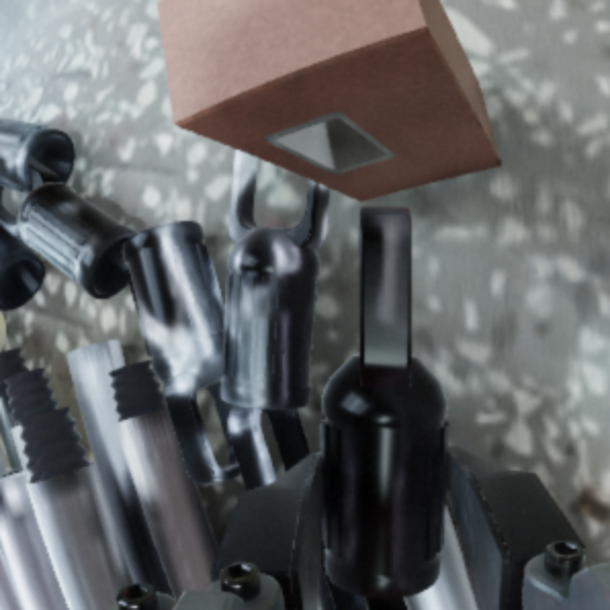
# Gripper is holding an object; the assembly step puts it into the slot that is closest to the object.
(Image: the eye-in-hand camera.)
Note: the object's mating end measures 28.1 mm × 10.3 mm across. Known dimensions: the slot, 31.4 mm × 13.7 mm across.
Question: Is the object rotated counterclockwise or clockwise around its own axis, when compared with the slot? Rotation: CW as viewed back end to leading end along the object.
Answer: Clockwise
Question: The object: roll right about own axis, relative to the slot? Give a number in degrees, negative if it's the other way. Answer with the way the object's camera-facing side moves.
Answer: 18
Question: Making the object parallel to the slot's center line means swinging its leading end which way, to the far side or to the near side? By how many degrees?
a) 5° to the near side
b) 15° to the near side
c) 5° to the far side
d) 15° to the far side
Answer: c
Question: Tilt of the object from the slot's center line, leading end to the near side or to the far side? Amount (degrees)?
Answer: Near side, 5°
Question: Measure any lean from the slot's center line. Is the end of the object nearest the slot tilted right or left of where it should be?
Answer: right
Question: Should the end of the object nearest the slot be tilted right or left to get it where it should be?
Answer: left
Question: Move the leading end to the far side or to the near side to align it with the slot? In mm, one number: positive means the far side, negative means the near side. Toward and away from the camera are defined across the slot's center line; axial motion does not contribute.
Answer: -1.9
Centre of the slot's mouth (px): (336, 147)
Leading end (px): (384, 210)
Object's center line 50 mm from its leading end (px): (379, 441)
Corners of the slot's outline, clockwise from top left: (273, 140), (338, 117), (388, 155), (334, 171)
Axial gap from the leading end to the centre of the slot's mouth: 15.5 mm
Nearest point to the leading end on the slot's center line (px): (351, 215)
